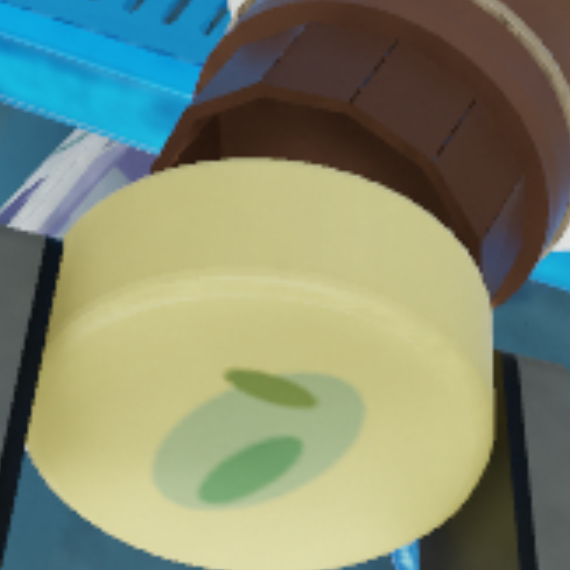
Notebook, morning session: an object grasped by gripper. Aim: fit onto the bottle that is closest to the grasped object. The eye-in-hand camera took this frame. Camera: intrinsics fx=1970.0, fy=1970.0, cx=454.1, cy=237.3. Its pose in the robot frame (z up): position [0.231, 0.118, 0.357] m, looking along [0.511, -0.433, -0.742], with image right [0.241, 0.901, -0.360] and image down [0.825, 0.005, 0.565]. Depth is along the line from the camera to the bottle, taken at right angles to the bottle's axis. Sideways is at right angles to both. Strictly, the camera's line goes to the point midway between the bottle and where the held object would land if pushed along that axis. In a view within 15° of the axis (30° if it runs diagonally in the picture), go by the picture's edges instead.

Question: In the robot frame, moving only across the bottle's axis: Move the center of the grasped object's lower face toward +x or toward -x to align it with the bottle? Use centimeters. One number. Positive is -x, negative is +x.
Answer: 0.0

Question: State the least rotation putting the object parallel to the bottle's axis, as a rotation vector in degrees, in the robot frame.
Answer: [18, -14, 0]

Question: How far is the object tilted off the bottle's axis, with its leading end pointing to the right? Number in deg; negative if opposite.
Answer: -22

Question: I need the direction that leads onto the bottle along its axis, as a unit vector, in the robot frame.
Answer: [0.00, 0.00, -1.00]

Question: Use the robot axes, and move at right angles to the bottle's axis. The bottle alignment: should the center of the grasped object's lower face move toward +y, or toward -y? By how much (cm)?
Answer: 0.0 cm

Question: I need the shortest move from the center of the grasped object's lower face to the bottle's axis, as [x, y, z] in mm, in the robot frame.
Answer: [-0.1, -0.4, 0.0]

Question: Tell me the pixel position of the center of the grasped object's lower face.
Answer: (268, 313)

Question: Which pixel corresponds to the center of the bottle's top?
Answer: (314, 242)

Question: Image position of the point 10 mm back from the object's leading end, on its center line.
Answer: (260, 399)

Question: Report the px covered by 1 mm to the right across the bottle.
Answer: 10.7

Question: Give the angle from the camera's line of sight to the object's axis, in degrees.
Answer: 48

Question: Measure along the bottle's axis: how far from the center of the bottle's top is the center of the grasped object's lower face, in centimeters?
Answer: 1.1 cm

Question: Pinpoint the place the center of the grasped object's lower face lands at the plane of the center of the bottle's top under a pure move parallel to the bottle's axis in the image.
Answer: (318, 244)

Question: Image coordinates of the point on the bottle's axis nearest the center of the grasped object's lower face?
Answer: (264, 311)

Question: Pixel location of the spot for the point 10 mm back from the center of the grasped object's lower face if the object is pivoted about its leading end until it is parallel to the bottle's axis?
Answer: (218, 382)
